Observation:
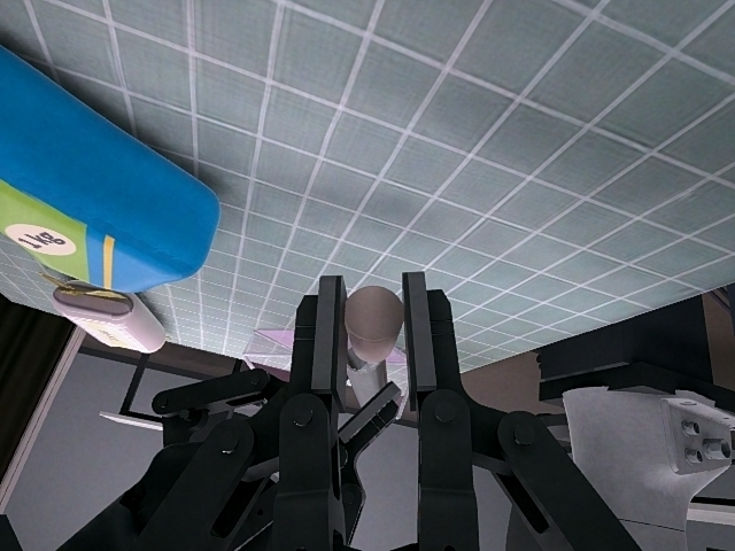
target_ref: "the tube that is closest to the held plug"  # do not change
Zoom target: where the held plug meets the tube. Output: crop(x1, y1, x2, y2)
crop(300, 300, 420, 420)
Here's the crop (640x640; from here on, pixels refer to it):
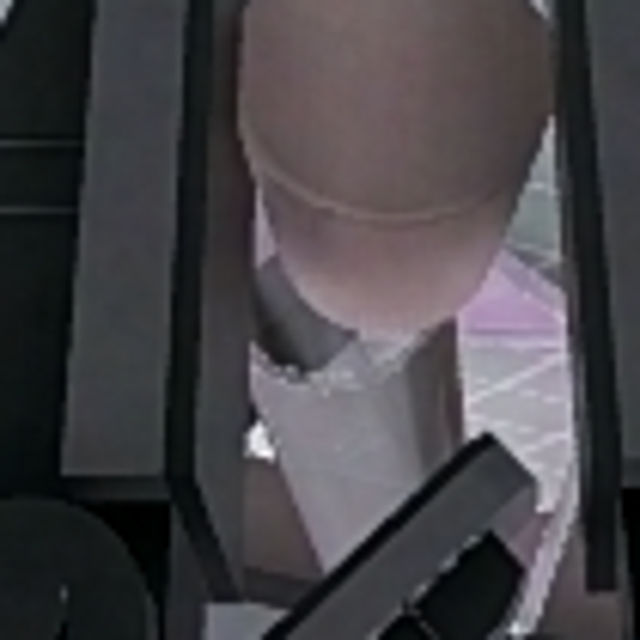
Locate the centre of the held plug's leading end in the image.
(387, 230)
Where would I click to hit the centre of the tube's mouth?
(327, 265)
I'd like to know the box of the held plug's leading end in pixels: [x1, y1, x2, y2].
[275, 126, 499, 338]
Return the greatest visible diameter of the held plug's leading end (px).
225 px
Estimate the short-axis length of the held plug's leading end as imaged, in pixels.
212 px
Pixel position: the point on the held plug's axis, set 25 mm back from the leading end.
(391, 85)
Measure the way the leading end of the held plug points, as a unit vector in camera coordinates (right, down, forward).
[0.00, 0.48, 0.88]
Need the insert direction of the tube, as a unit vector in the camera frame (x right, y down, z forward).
[0.06, 0.42, 0.91]
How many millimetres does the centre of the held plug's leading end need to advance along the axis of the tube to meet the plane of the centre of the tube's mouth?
20.3 mm
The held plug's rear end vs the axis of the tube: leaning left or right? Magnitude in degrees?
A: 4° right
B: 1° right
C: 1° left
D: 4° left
A
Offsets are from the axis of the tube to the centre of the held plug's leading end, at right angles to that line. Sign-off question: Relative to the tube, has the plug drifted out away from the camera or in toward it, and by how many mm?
In toward the camera, 4.4 mm
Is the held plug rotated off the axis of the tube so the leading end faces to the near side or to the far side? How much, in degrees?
near side, 3°
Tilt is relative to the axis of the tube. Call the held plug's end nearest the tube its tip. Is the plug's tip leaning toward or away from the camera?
It's leaning toward the camera.
